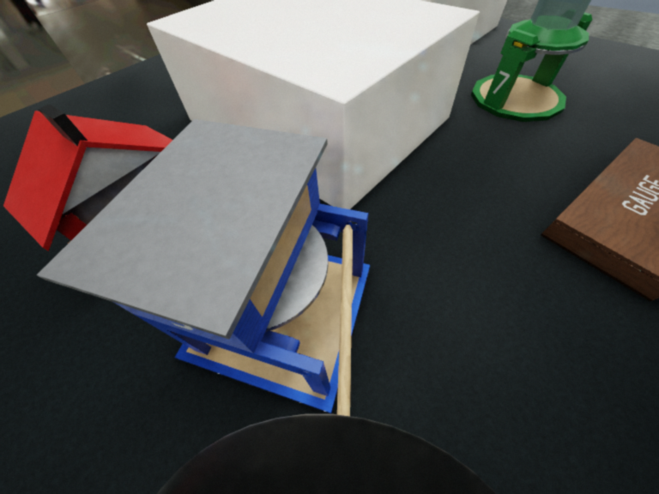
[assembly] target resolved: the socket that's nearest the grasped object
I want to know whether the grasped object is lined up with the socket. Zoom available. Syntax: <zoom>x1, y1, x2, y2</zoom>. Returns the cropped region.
<zoom>300, 180, 400, 280</zoom>
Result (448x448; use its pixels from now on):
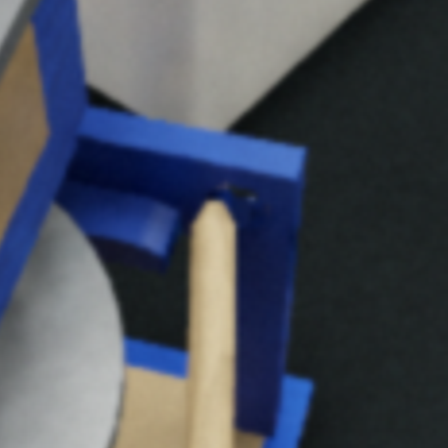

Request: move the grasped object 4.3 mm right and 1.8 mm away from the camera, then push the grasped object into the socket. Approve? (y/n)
No. Tilt the grasped object's rear end 15 degrees left and 4 degrees towards the camera, pivoting on its leading end. Then make that move, and slide it straight in.

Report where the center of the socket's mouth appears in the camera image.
[237, 207]

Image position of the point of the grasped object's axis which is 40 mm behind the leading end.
[209, 403]

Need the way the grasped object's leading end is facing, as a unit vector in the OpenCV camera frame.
[0.05, -0.89, 0.45]

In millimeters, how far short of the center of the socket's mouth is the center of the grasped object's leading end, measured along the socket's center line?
2.3 mm

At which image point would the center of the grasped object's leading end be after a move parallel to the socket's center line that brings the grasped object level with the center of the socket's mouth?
[217, 194]

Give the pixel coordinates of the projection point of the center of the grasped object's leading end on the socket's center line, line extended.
[234, 216]
